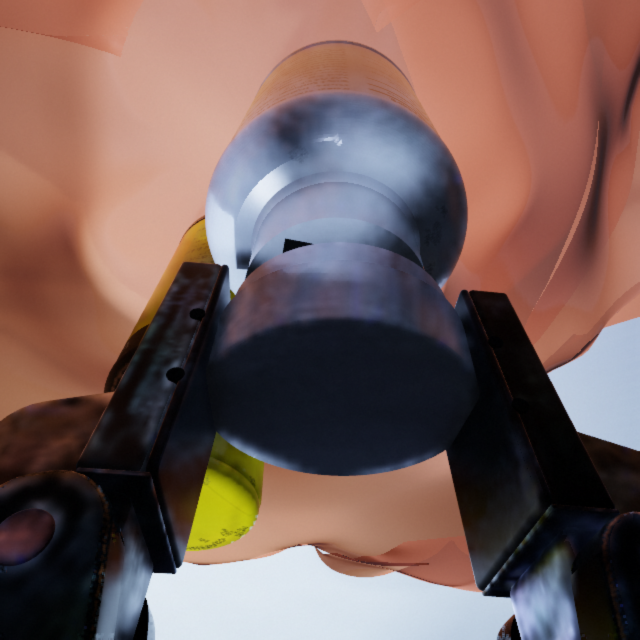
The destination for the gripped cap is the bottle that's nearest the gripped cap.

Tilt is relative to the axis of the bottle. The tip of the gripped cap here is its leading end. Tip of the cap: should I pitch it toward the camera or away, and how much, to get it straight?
Away, 7°
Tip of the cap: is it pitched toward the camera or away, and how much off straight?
Toward, 7°
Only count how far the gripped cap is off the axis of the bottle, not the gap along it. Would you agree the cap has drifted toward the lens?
No
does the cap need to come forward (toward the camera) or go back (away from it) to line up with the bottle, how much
forward, 2.2 mm
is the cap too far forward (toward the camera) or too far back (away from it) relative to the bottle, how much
too far back, 2.2 mm
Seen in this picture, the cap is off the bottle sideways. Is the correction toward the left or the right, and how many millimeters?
Toward the left, 0.6 mm
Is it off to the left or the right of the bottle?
right
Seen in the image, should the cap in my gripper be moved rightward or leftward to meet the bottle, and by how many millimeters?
Leftward, 0.6 mm
